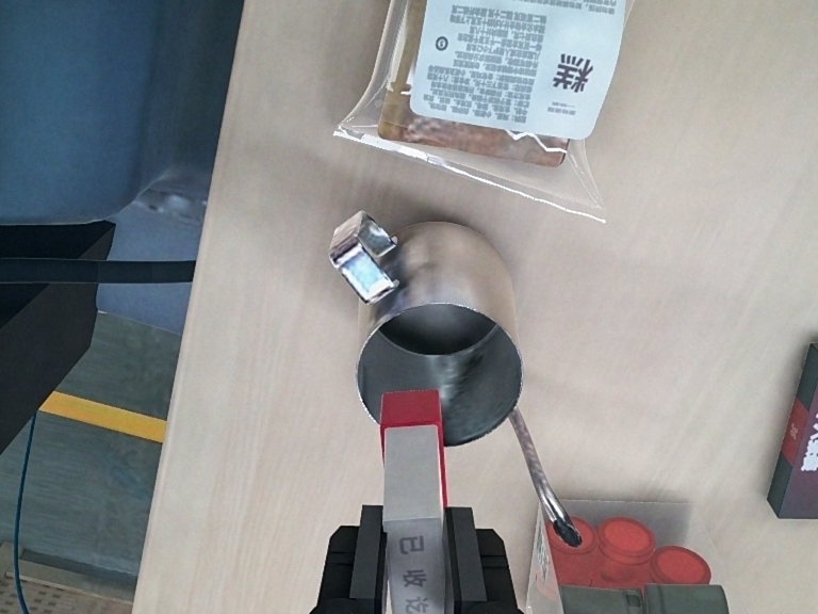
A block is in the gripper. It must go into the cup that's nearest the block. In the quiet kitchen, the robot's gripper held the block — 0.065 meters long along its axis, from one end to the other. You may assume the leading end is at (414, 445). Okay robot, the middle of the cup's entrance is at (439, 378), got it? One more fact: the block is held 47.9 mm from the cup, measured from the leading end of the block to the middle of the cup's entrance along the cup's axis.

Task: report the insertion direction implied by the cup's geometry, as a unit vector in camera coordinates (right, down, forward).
[0.01, -0.43, 0.90]
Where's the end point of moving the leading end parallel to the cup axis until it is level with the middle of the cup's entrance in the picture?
(415, 369)
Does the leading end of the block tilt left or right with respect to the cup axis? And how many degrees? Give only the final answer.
1° left
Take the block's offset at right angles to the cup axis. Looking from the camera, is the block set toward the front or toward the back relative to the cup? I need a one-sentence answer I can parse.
It is set toward the front.
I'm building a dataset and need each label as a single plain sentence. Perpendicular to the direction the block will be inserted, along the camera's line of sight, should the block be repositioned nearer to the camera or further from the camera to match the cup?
It should be repositioned further from the camera.
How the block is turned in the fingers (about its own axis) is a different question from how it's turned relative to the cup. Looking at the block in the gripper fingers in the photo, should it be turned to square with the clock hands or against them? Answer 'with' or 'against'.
with
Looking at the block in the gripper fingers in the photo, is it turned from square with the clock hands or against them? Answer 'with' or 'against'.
against
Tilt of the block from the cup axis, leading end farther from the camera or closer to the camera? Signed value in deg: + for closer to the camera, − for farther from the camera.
-7
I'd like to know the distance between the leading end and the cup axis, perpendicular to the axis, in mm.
9.7
